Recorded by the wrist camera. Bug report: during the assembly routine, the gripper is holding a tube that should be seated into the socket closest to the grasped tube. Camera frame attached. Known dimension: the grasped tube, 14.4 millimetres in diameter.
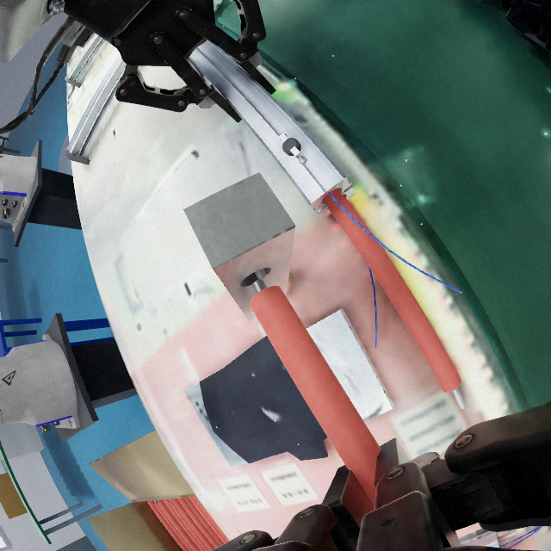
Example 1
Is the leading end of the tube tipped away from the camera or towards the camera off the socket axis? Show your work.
If it were straight, the tube would be seen about 74° from end-on
It's seen about 68° from end-on
Its back end leans 74 - 68 = 6° towards the camera, so its leading end points away from the camera
Answer: Away
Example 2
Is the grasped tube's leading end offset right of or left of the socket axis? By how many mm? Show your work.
Leading end at (256, 282), socket at (255, 277)
Gap along the axis ≈ 3.4 mm
Pushed straight in, it lands at (252, 275)
Its miss has a component of 1.6 px left
Scale that way ≈ 2.34 px/mm
Offset = 1.6 / 2.34 = 0.7 mm
Answer: Left, 0.7 mm
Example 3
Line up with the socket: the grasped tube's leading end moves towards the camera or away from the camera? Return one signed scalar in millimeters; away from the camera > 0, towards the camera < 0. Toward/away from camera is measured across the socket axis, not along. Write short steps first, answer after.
Leading end at (256, 282), socket at (255, 277)
Gap along the axis ≈ 3.4 mm
Pushed straight in, it lands at (252, 275)
Its miss has a component of 3.0 px towards the camera
Scale that way ≈ 0.68 px/mm
Offset = 3.0 / 0.68 = 4.4 mm
Answer: 4.4
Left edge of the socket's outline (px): (240, 286)
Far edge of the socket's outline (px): (258, 281)
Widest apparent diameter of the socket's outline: 35 px
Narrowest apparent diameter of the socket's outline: 10 px
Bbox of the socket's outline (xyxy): [240, 267, 270, 286]
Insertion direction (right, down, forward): [-0.49, -0.83, 0.26]
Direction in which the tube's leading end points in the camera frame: [-0.49, -0.79, 0.37]
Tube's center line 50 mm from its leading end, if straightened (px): (317, 388)
